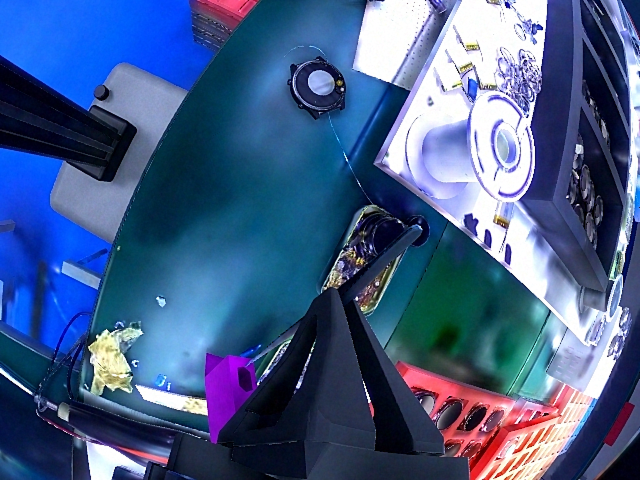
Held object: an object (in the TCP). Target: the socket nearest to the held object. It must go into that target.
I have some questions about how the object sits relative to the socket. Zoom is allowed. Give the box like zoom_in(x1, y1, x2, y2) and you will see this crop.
zoom_in(210, 320, 310, 420)
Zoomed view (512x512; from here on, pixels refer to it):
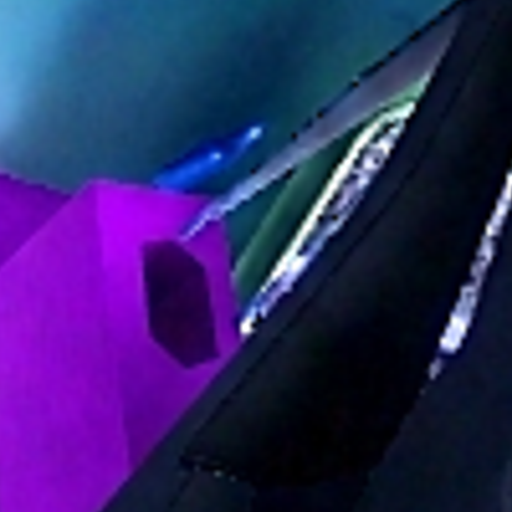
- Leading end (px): [207, 280]
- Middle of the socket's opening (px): [178, 302]
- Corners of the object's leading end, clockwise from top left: [175, 235], [181, 232], [239, 324], [233, 327]
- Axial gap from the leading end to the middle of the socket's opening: 5.6 mm
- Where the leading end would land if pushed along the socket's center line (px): [187, 295]
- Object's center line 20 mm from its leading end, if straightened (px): [288, 218]
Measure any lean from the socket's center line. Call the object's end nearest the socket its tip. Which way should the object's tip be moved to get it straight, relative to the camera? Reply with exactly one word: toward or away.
toward
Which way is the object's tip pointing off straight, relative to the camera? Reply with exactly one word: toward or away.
away
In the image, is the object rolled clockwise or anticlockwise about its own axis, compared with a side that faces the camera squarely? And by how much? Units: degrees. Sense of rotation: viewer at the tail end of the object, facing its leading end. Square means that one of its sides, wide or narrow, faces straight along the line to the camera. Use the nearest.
10° clockwise
